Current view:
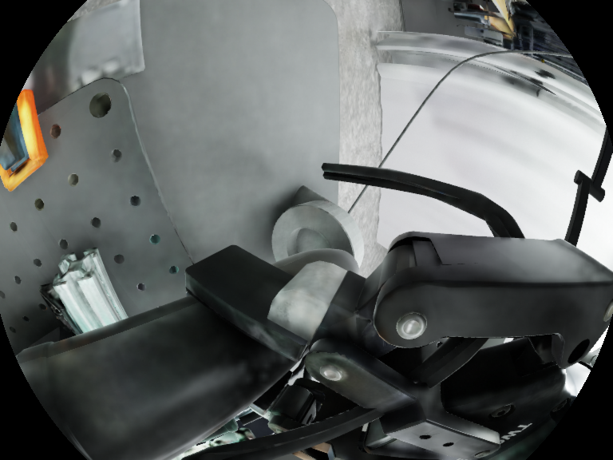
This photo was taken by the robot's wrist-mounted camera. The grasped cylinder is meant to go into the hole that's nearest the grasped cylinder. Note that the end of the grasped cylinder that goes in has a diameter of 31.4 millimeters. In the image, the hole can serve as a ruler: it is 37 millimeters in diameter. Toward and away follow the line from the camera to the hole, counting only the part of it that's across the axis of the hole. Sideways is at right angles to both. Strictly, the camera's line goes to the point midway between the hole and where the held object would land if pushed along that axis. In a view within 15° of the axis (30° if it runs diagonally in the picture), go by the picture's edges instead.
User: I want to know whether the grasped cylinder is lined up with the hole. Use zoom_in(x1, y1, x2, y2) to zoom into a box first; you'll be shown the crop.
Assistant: zoom_in(150, 140, 470, 460)
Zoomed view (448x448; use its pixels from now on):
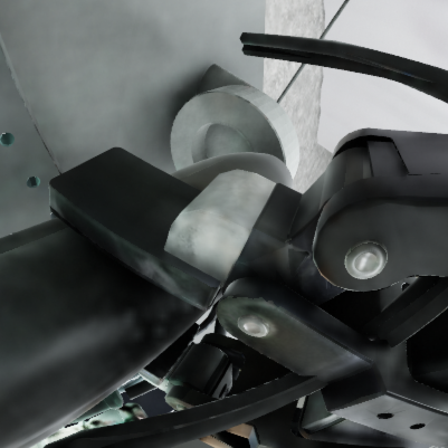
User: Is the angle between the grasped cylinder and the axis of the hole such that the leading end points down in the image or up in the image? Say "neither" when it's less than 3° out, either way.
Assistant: down
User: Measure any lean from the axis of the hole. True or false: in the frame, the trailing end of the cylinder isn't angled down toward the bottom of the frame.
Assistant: True
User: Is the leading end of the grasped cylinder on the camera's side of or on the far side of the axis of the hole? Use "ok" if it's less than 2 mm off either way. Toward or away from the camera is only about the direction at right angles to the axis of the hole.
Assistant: camera's side
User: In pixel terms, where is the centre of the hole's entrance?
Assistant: (221, 158)
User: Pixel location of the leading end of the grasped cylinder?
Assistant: (267, 180)
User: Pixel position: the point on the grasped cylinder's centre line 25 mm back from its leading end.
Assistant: (238, 201)
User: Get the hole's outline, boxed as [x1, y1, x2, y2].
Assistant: [191, 122, 255, 193]
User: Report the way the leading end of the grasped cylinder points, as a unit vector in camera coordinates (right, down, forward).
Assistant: [0.55, -0.16, 0.82]
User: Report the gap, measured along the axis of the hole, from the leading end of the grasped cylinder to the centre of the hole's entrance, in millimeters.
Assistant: 6
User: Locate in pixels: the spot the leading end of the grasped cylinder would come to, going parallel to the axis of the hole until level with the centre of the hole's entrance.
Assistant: (272, 175)
